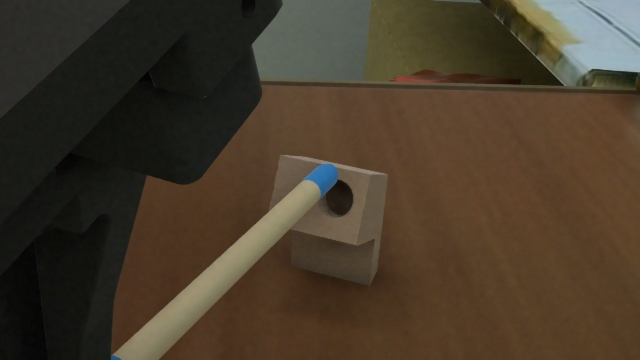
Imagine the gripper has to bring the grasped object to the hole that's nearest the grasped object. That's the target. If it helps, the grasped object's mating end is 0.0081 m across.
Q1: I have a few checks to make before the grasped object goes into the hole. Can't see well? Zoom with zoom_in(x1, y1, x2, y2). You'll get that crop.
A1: zoom_in(240, 110, 380, 250)
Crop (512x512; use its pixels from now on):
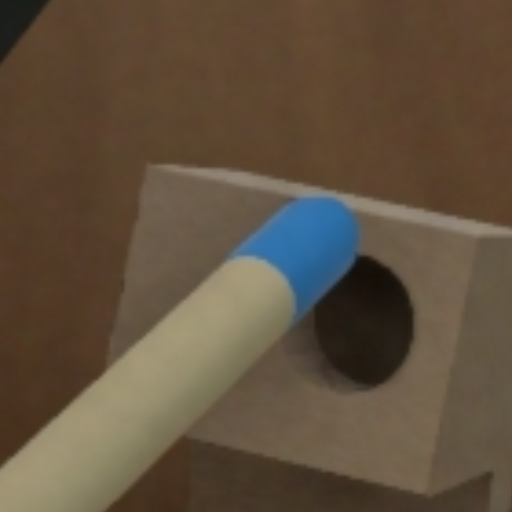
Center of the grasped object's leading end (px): [329, 226]
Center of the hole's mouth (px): [346, 323]
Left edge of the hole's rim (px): [277, 322]
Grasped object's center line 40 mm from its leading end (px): [104, 441]
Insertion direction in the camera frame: [0.28, -0.01, 0.96]
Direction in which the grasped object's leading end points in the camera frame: [0.45, -0.42, 0.79]
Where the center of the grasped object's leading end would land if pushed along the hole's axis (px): [367, 226]

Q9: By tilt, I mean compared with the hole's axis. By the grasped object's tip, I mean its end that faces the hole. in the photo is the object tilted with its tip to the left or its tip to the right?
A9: right

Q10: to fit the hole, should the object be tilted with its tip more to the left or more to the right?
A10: left

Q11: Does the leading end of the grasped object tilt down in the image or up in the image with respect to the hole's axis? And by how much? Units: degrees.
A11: Up, 25 deg

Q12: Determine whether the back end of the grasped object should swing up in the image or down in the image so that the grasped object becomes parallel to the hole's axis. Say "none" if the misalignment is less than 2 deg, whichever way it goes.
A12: Up

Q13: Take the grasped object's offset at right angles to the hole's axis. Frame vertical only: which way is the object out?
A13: Toward the top

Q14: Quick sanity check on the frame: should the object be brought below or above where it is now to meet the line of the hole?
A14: Below
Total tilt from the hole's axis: 28 deg
